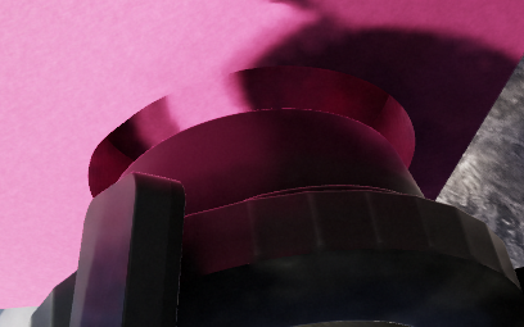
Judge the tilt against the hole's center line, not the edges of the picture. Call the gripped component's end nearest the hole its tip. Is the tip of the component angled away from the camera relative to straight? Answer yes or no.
yes

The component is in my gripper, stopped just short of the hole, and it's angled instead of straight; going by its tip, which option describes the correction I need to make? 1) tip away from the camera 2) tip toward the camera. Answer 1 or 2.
2

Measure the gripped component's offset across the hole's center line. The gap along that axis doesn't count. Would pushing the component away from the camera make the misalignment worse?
No
